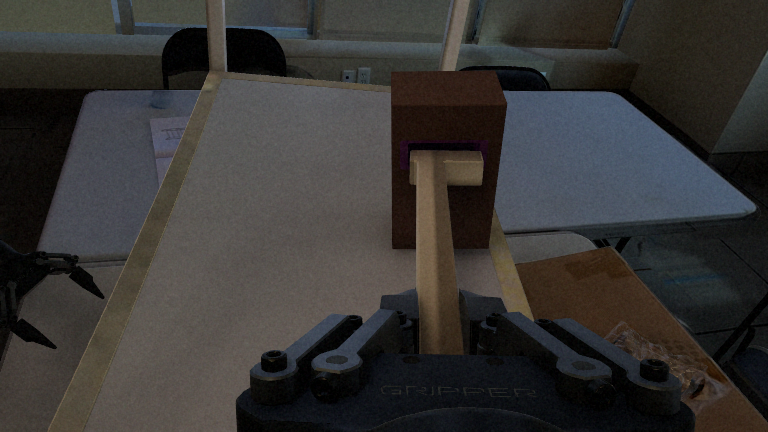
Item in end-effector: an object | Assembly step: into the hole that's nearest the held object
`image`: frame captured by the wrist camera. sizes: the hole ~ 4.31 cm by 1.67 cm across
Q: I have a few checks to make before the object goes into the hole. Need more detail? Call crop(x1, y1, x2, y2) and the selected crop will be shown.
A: crop(250, 80, 590, 420)
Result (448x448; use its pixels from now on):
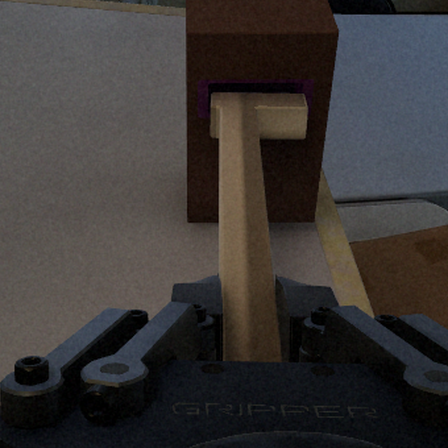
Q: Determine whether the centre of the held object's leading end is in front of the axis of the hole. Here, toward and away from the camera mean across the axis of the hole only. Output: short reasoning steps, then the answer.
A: Leading end at (257, 108), hole at (254, 98)
Gap along the axis ≈ 2.8 mm
Pushed straight in, it lands at (256, 104)
Its miss has a component of 6.2 px away from the viewer
Scale that way ≈ 1.85 px/mm
Offset = 6.2 / 1.85 = 3.4 mm
Final answer: no
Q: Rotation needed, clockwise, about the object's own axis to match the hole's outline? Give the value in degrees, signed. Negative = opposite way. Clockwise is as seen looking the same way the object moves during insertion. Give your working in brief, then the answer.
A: Across its leading end, its midline runs from (210, 107) to (303, 108)
Matched to the hole, that would run from (210, 107) to (303, 108)
So it's rolled about 0°
Final answer: 0
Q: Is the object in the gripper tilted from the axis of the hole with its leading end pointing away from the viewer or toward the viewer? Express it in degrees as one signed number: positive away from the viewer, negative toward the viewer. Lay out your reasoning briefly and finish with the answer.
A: Leading end at (257, 108)
50 mm back along its center line: (262, 160)
If it were straight, that would be at (266, 173)
The difference has a component of 12.8 px toward the viewer
At about 1.98 px/mm, that's 12.8 / 1.98 = 6.5 mm
Its back end leans asin(6.5 / 50) = 7° that way, so its leading end points away from the viewer
Final answer: 7
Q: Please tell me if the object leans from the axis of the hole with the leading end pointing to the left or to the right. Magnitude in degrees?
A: right, 1°
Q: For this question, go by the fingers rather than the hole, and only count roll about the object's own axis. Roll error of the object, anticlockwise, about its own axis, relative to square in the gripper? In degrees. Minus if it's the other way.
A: 0
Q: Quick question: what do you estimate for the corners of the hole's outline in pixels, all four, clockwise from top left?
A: (208, 83), (303, 82), (300, 113), (207, 114)
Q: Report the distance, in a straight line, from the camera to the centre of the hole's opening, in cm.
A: 34.6 cm
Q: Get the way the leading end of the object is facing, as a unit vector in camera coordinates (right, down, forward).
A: [0.05, -0.51, 0.86]
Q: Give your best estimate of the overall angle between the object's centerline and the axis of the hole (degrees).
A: 8°
